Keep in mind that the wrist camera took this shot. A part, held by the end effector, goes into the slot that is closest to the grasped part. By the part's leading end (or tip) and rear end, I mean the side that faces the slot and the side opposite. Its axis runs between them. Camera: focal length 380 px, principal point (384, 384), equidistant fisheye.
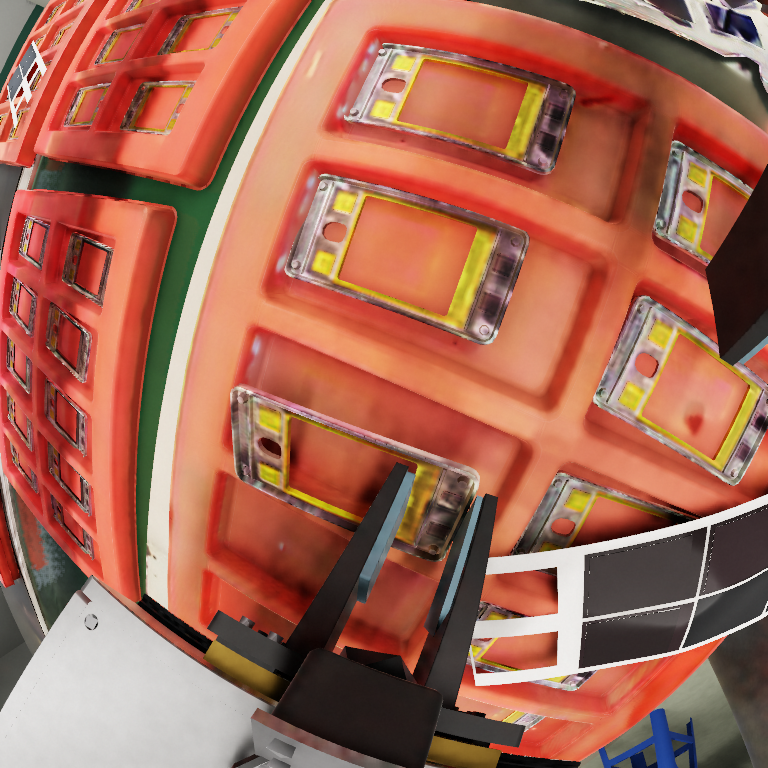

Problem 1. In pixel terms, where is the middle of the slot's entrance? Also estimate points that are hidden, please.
(359, 451)
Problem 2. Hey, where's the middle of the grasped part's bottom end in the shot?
(340, 473)
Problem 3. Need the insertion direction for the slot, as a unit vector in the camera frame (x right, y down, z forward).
[0.26, -0.16, 0.95]
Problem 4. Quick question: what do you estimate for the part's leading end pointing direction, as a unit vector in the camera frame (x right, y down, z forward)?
[0.33, -0.41, 0.85]
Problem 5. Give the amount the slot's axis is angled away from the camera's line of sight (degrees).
27°
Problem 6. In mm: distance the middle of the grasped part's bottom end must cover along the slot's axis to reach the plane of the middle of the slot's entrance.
15.1 mm
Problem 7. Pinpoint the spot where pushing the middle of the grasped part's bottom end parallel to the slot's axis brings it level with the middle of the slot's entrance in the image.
(354, 460)
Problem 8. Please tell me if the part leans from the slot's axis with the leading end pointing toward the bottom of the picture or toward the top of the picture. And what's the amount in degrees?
Up, 15°
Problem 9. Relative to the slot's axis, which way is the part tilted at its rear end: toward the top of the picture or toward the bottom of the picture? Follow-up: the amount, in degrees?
Down, 15°
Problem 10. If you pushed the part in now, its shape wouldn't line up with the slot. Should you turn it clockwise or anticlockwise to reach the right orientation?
Turn it clockwise.
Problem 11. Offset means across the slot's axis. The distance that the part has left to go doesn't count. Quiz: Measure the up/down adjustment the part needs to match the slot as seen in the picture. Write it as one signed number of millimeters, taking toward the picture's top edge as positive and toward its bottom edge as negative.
+4.0 mm
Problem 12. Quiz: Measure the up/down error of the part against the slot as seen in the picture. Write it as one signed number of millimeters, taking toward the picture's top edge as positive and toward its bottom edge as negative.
-4.0 mm
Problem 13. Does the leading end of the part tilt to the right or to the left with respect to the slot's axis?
Right
